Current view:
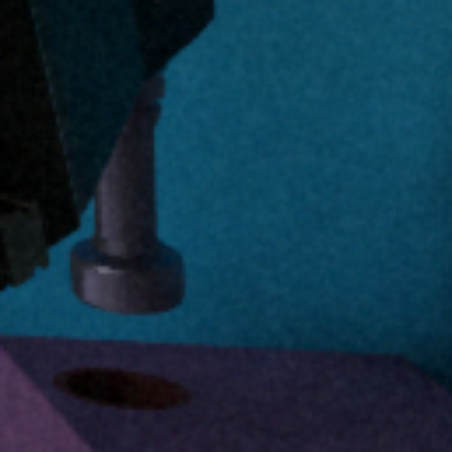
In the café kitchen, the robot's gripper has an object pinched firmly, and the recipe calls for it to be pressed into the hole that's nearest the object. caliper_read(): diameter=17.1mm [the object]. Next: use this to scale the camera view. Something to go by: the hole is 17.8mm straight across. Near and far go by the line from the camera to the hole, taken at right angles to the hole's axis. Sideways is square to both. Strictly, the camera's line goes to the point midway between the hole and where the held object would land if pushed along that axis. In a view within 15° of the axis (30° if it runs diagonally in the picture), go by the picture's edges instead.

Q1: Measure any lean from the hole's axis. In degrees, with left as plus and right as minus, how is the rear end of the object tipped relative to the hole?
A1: +5°

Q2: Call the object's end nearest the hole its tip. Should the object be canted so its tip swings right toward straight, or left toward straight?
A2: Left

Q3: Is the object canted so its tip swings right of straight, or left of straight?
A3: Right

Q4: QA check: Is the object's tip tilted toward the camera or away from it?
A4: The tip is tilted 7° away from the camera.
